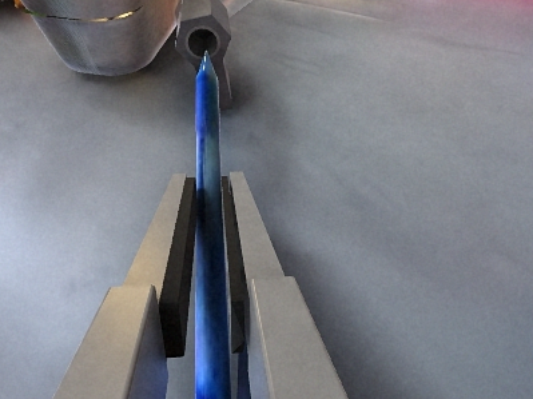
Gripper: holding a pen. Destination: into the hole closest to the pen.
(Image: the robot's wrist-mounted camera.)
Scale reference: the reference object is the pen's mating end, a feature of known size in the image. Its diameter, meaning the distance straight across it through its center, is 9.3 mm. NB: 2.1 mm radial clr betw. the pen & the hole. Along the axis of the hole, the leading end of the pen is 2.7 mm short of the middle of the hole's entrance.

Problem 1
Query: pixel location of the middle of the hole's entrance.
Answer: [202, 43]

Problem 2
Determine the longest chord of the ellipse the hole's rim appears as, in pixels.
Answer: 30 px

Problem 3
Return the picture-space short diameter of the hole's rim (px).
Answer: 28 px

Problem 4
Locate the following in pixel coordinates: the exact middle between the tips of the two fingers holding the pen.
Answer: [208, 192]

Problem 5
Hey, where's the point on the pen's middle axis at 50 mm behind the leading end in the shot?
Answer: [209, 142]

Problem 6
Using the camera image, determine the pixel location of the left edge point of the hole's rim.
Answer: [187, 43]

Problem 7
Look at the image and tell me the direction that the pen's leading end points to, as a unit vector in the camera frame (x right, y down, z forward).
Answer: [-0.06, -0.87, 0.49]

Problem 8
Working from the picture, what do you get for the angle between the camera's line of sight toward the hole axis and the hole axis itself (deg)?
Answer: 28 degrees

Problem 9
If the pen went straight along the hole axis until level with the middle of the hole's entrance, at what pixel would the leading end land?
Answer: [206, 48]

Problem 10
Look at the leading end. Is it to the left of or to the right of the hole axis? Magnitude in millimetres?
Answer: right, 2 mm

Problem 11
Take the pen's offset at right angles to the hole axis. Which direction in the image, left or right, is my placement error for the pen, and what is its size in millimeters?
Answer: Right, 2 mm

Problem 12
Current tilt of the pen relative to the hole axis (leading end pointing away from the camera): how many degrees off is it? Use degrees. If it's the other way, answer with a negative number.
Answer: -11

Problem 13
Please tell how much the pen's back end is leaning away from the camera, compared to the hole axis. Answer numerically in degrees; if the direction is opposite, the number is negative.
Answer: 11

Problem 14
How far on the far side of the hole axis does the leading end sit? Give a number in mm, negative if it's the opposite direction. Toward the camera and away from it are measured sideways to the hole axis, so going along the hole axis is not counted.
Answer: 2

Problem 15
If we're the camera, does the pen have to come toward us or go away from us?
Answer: toward us
